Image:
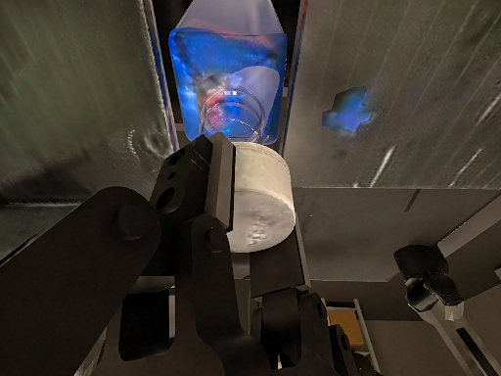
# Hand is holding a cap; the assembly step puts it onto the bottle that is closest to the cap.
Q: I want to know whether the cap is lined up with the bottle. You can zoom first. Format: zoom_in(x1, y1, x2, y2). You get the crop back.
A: zoom_in(120, 20, 350, 250)
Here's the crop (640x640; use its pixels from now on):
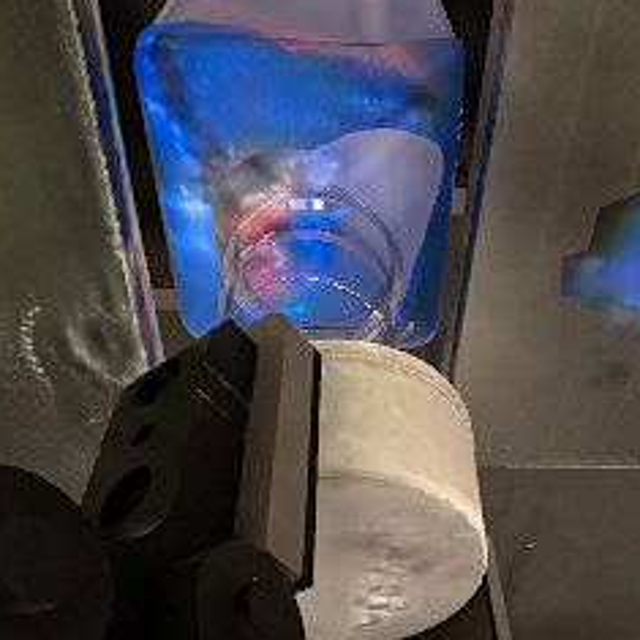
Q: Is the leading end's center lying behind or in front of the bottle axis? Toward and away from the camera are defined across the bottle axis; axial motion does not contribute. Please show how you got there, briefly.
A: Leading end at (337, 447), bottle at (308, 354)
Gap along the axis ≈ 32.2 mm
Pushed straight on, it lands at (335, 324)
Its miss has a component of 30.4 px toward the viewer
Scale that way ≈ 4.4 px/mm
Offset = 30.4 / 4.4 = 6.9 mm
Final answer: in front
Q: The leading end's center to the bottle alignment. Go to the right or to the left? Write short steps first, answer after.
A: Leading end at (337, 447), bottle at (308, 354)
Gap along the axis ≈ 32.2 mm
Pushed straight on, it lands at (335, 324)
Its miss has a component of 27.2 px to the right
Scale that way ≈ 5.36 px/mm
Offset = 27.2 / 5.36 = 5.1 mm
Final answer: left
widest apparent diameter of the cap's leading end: 271 px
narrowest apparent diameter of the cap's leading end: 191 px
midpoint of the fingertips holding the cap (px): (342, 489)
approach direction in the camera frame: [-0.03, -0.72, 0.69]
